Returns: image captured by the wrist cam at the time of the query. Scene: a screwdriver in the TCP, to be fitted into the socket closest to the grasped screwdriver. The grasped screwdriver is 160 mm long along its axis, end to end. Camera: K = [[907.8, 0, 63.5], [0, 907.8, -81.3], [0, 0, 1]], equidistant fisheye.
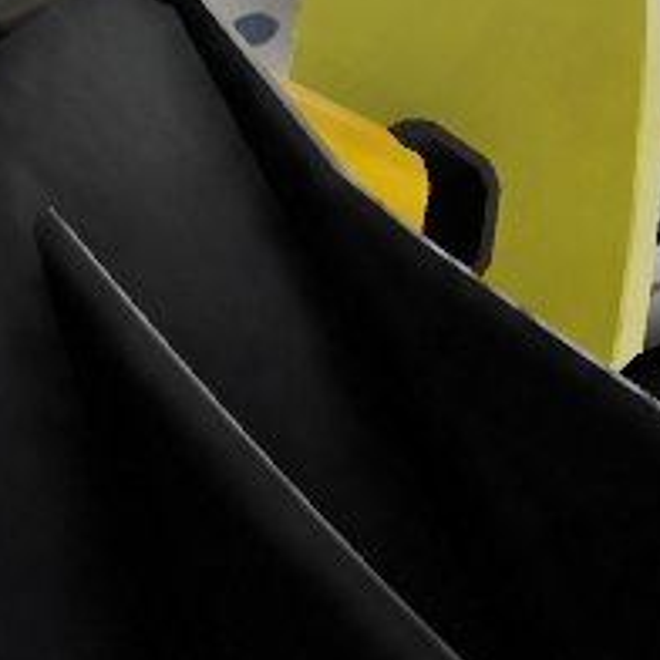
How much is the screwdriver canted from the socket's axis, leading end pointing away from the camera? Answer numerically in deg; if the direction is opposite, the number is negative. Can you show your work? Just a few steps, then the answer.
Leading end at (369,211)
10 mm back along its center line: (311,189)
If it were straight, that would be at (333,202)
The difference has a component of 27.3 px further from the camera
At about 9.0 px/mm, that's 27.3 / 9.0 = 3.0 mm
Its tail end leans asin(3.0 / 10) = 17° that way, so its leading end points nearer to the camera
Answer: -17

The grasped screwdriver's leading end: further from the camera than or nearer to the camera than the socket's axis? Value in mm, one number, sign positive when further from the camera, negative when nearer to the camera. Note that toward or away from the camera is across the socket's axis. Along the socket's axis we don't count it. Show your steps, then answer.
Leading end at (369,211), socket at (404,218)
Gap along the axis ≈ 17.7 mm
Pushed straight in, it lands at (418,224)
Its miss has a component of 15.0 px nearer to the camera
Scale that way ≈ 7.35 px/mm
Offset = 15.0 / 7.35 = 2.0 mm
Answer: -2.0

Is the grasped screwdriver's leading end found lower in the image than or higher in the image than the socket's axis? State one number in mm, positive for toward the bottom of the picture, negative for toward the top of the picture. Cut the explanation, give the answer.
0.3
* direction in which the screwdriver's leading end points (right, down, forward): [0.80, 0.43, 0.43]
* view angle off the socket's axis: 19°
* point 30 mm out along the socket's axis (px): (307,191)
